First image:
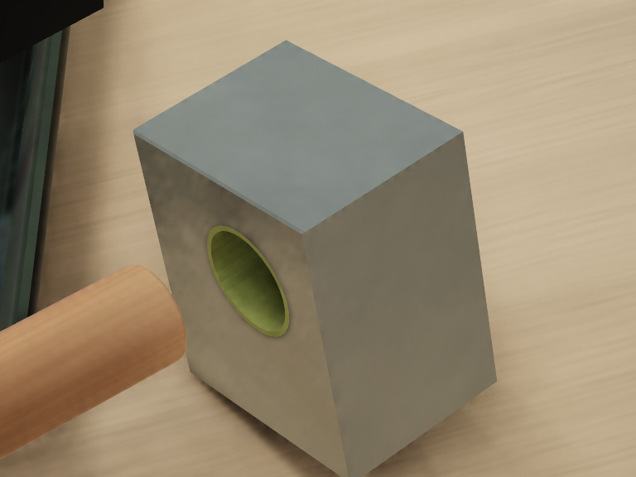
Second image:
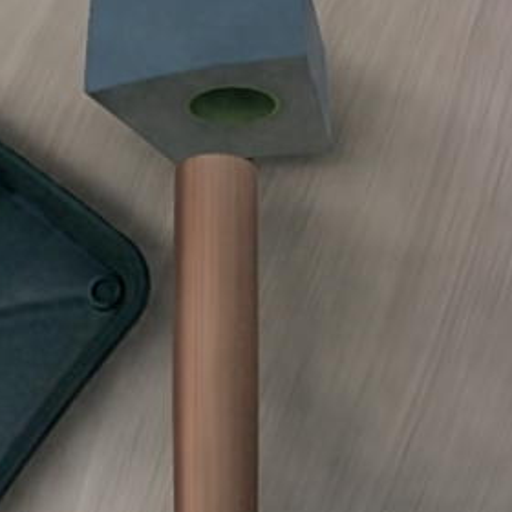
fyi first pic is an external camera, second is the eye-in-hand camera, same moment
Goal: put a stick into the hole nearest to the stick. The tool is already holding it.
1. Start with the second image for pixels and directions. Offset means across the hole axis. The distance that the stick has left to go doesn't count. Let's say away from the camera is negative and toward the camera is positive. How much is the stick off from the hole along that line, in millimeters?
+1.9 mm
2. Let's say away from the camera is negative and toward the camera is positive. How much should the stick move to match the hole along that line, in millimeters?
-1.9 mm
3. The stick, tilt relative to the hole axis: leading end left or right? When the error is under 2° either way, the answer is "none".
none
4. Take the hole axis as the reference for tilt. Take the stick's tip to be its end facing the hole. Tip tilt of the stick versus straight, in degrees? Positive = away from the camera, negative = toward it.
+5°
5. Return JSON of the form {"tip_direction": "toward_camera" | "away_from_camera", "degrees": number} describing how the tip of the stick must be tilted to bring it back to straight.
{"tip_direction": "toward_camera", "degrees": 5}
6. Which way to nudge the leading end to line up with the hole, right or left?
right
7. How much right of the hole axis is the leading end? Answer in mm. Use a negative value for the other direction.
-5.0
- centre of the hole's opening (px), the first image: x=247, y=281
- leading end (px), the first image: x=156, y=311
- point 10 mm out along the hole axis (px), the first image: x=212, y=304
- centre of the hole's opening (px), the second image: x=232, y=106
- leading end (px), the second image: x=216, y=168
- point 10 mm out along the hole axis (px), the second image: x=232, y=135
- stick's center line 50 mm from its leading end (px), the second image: x=215, y=339
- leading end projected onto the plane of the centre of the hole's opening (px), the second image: x=215, y=103
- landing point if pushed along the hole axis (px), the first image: x=233, y=262
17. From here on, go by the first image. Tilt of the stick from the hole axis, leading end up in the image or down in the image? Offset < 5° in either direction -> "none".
none
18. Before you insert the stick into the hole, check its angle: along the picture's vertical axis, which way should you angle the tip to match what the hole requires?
Up
